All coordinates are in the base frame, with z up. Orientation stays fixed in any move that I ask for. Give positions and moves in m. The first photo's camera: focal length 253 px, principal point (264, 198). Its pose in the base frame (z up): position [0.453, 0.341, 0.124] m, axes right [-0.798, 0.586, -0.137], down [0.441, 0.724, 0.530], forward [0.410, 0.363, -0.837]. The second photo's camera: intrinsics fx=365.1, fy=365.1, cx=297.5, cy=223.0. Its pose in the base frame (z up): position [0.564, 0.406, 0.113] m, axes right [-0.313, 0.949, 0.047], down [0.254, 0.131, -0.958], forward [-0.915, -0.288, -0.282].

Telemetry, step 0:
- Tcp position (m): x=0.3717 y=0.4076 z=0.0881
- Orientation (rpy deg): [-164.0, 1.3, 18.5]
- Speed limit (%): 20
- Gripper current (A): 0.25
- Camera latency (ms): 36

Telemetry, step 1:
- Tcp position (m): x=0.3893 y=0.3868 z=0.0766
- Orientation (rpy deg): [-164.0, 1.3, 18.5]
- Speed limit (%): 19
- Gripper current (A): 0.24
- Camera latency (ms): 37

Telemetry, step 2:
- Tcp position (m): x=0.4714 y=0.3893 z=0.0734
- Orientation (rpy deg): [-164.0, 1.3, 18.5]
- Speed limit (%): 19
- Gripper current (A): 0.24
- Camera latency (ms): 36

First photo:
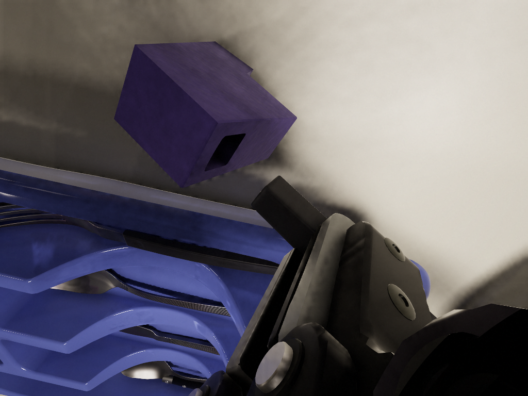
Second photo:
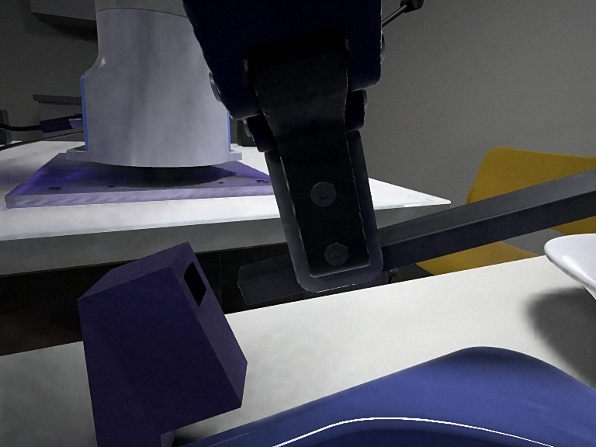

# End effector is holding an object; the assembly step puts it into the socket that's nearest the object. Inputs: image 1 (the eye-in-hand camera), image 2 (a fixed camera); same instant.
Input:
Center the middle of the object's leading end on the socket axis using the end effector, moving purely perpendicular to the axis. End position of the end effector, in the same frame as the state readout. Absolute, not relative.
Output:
x=0.4696 y=0.3867 z=0.0777
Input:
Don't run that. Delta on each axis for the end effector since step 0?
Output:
x=0.0997 y=-0.0183 z=-0.0147
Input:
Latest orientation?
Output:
[-164.0, 1.3, 18.5]
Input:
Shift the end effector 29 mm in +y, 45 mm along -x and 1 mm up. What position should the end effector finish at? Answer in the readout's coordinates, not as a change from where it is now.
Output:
x=0.4264 y=0.4183 z=0.0744
